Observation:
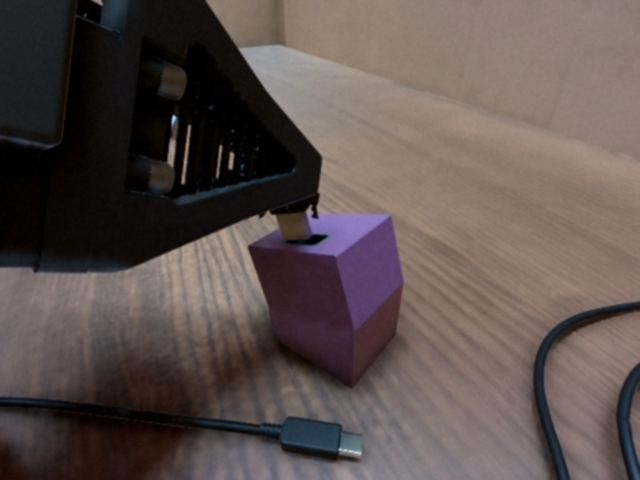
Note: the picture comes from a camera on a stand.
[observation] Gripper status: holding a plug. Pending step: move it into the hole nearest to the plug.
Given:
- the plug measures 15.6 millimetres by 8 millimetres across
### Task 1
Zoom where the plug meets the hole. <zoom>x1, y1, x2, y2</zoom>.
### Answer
<zoom>250, 190, 360, 300</zoom>
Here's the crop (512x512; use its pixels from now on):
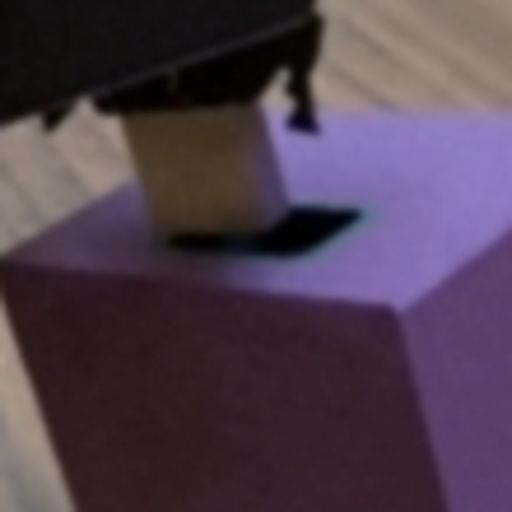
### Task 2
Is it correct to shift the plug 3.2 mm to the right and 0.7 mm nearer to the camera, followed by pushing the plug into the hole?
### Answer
Not yet. Twist the plug 10.9 degrees clockwise, as seen from its back end. Then make that move, and push it straight in.
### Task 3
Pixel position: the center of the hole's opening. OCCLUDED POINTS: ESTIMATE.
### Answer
(262, 228)
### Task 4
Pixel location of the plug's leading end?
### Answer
(222, 221)
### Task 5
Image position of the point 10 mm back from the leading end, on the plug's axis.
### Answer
(190, 112)
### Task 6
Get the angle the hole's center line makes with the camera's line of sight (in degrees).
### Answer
70.4
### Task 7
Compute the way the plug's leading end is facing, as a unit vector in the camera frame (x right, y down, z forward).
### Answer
[0.25, 0.91, 0.34]
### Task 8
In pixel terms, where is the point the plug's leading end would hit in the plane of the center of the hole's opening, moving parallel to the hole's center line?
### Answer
(226, 236)
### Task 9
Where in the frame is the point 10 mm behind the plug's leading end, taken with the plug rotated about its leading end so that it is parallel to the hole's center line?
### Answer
(190, 112)
